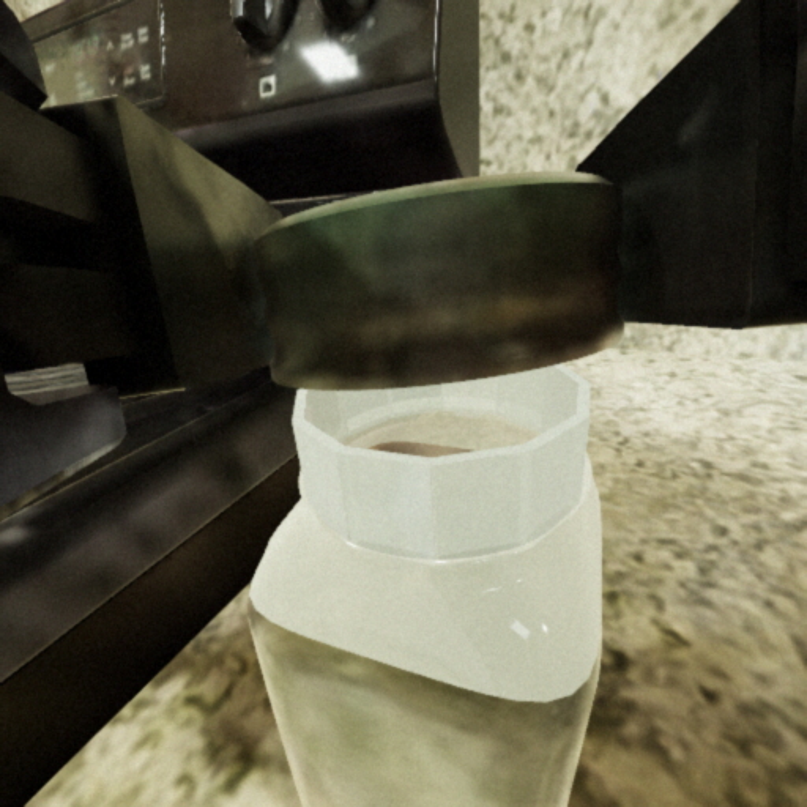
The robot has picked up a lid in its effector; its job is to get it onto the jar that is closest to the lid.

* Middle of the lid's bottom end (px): (441, 348)
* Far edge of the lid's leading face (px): (440, 330)
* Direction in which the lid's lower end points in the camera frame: [0.12, 0.96, 0.25]
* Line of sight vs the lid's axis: 82 deg
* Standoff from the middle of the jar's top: 4.7 mm
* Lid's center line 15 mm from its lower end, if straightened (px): (436, 228)
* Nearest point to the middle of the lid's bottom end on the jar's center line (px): (435, 353)
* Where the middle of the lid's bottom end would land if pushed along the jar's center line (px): (442, 380)
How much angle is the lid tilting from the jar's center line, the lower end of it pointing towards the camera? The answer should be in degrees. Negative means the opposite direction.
+9
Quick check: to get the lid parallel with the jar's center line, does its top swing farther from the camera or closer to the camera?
Closer
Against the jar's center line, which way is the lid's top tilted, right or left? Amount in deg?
Left, 4 deg
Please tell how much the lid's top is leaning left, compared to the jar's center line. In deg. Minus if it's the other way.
+4
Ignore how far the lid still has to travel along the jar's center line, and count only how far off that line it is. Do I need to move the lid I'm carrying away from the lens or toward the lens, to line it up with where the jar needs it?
I need to move it toward the lens.
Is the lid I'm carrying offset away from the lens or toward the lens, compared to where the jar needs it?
It's offset away from the lens.
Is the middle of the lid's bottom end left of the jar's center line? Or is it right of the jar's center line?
Right
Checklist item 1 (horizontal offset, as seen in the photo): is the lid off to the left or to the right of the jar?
Right
